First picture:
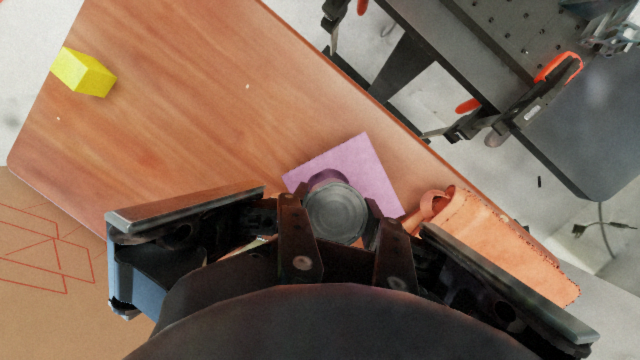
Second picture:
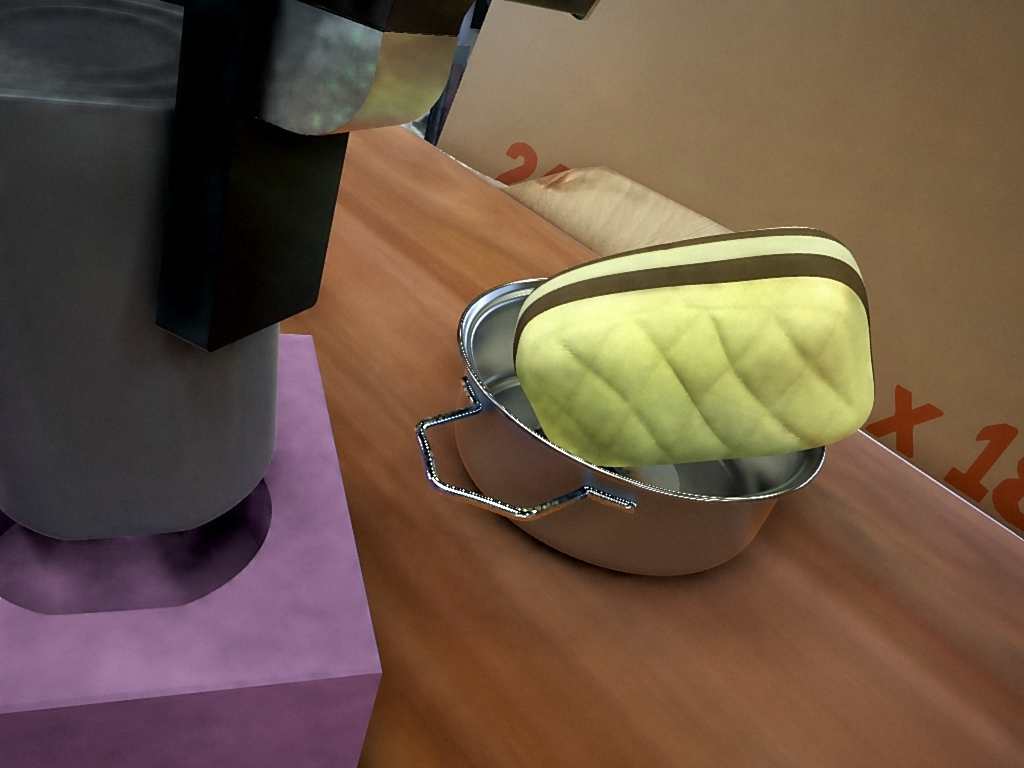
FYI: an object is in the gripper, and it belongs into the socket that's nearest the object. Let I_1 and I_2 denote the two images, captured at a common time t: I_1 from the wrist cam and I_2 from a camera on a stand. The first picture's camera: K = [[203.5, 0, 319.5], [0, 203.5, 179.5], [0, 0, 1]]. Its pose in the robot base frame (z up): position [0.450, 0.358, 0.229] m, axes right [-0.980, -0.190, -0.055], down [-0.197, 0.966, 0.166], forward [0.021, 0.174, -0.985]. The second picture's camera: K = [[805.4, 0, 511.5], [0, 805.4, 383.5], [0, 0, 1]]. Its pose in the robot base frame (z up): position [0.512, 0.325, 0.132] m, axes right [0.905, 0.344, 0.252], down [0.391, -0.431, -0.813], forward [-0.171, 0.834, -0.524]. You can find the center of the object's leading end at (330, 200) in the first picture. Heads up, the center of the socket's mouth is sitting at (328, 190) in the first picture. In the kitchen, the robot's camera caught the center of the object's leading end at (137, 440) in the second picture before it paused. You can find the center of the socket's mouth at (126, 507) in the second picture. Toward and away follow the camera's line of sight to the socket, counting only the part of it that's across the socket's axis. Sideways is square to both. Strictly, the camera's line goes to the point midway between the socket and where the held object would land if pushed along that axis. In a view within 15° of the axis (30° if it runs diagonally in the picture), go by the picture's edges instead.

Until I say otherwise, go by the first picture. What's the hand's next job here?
Swing the object's back end 2 degrees left and 6 degrees down in the image, pivoting on its leading end. Shift the object 2.8 mm left and 7.5 mm up in the image. Then guide it straight in.
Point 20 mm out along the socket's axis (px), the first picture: (327, 195)
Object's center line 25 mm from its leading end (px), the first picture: (332, 204)
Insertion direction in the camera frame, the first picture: [0.05, -0.17, 0.98]
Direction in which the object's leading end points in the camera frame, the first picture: [0.02, -0.06, 1.00]
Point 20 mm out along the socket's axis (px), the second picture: (126, 405)
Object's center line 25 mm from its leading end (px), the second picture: (121, 312)
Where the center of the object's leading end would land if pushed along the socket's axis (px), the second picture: (136, 473)
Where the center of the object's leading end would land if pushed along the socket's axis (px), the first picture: (330, 198)
